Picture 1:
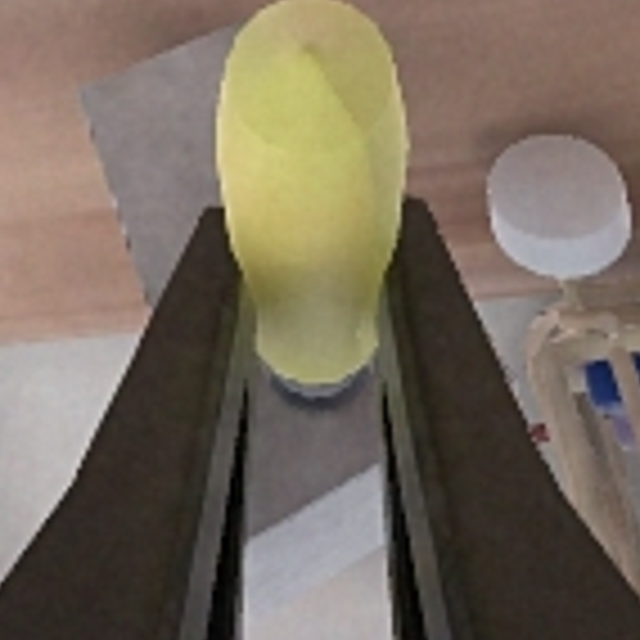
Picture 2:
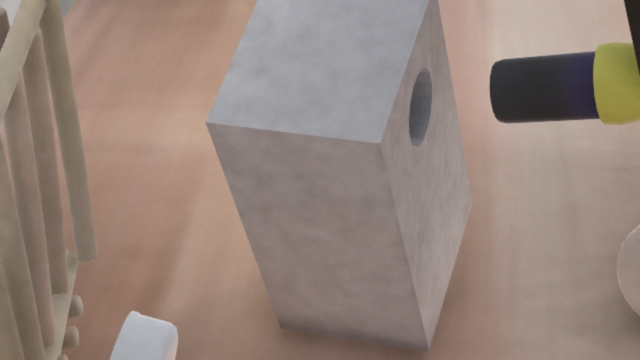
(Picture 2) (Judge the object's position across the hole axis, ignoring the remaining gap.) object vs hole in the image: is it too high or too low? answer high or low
high
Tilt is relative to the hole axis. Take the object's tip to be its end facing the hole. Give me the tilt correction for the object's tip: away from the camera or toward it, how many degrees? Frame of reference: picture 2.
Toward the camera, 6°
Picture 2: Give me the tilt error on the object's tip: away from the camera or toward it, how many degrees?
Away from the camera, 6°
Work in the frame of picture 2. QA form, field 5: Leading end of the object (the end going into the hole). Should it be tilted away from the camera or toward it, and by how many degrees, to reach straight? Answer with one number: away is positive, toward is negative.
-6°
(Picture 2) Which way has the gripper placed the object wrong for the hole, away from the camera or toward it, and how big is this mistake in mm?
Toward the camera, 3.1 mm.
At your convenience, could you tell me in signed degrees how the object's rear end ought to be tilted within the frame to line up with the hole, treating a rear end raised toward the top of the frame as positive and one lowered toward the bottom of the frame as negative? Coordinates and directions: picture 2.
-10°
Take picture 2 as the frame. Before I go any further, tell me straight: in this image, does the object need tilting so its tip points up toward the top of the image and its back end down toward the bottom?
Yes
